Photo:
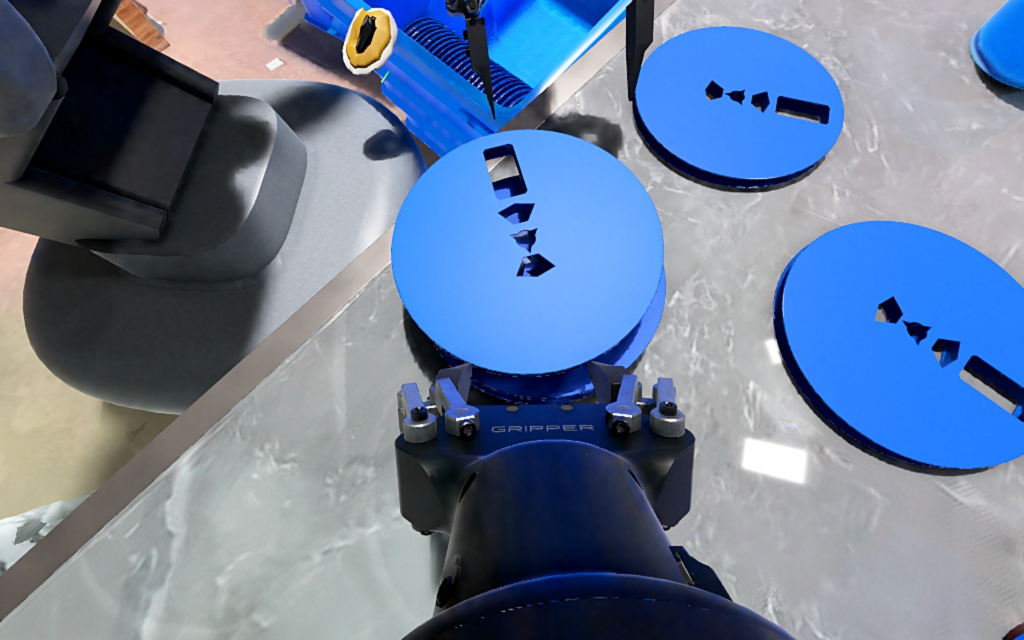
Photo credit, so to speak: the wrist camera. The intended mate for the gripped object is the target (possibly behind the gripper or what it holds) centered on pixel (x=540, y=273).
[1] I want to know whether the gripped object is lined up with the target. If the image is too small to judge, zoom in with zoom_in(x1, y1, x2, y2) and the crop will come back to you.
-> zoom_in(290, 50, 830, 590)
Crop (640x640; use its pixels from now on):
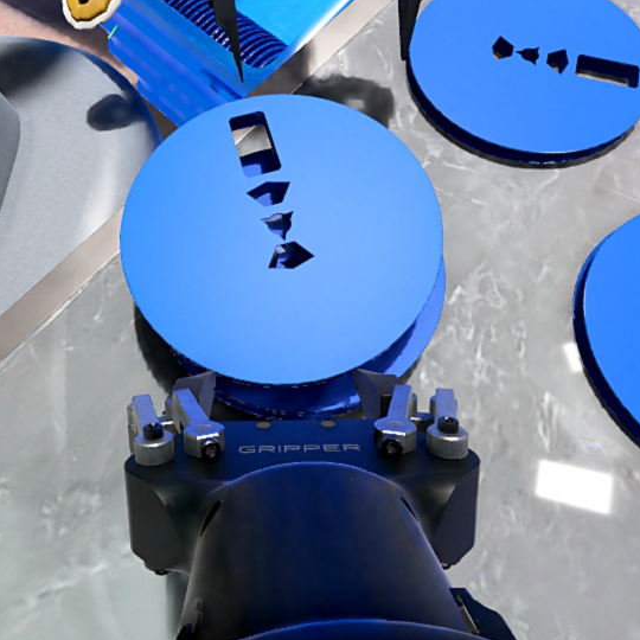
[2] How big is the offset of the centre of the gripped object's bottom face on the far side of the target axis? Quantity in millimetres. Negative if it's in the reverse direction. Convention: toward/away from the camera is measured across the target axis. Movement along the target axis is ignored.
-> 10.1
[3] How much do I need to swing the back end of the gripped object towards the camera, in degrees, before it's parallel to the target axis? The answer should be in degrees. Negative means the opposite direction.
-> -1
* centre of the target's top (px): (297, 265)
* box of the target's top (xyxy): [152, 145, 445, 412]
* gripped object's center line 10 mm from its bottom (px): (279, 225)
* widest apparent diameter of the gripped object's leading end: 310 px
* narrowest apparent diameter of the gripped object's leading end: 278 px
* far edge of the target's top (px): (300, 145)
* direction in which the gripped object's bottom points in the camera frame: [0.04, 0.29, 0.95]
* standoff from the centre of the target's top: 19.8 mm
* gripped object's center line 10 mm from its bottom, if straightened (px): (279, 224)
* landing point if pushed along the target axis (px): (279, 249)
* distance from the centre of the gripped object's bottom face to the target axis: 15.1 mm
